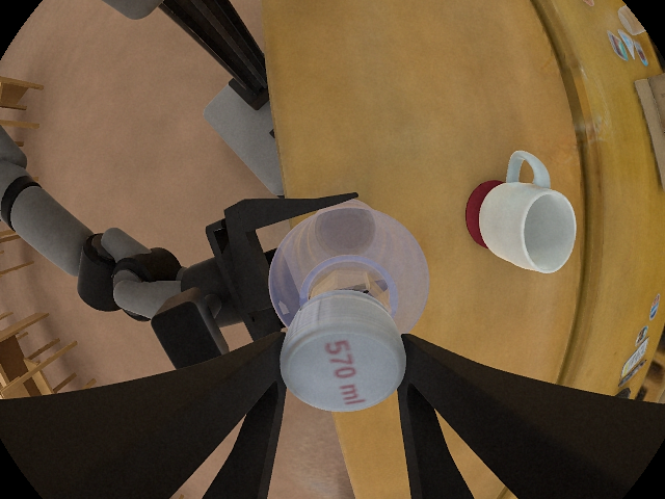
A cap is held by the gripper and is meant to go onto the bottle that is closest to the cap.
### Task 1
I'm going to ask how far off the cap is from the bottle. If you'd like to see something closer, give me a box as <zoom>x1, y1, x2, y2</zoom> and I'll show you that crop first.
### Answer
<zoom>230, 220, 400, 390</zoom>
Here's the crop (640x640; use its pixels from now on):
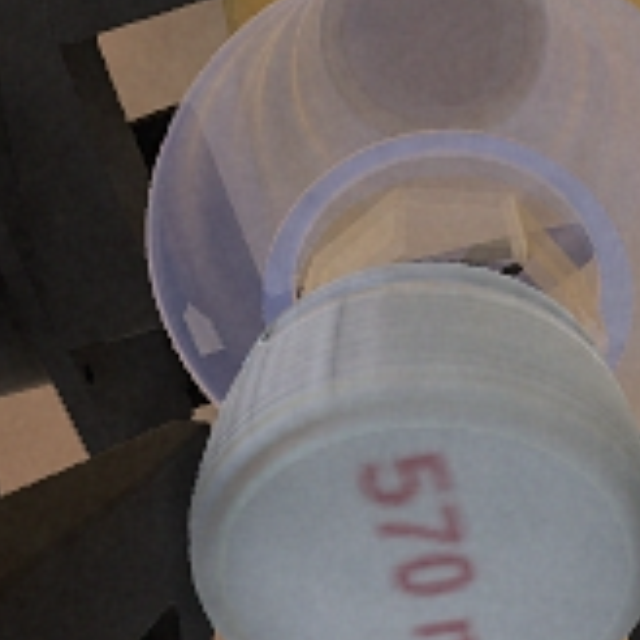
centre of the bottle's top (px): [447, 390]
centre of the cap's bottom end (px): [424, 432]
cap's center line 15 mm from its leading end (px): [425, 554]
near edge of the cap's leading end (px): [422, 257]
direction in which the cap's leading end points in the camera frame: [0.02, -0.29, 0.96]
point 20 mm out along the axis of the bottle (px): [451, 531]
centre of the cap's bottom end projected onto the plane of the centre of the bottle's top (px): [424, 420]
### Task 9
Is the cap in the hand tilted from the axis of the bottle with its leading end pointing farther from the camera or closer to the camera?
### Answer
closer
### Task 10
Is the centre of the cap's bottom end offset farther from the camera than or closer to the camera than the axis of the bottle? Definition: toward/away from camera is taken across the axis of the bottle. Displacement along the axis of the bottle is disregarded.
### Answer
farther
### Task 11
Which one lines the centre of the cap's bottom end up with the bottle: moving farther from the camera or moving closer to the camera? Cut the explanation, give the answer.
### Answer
closer
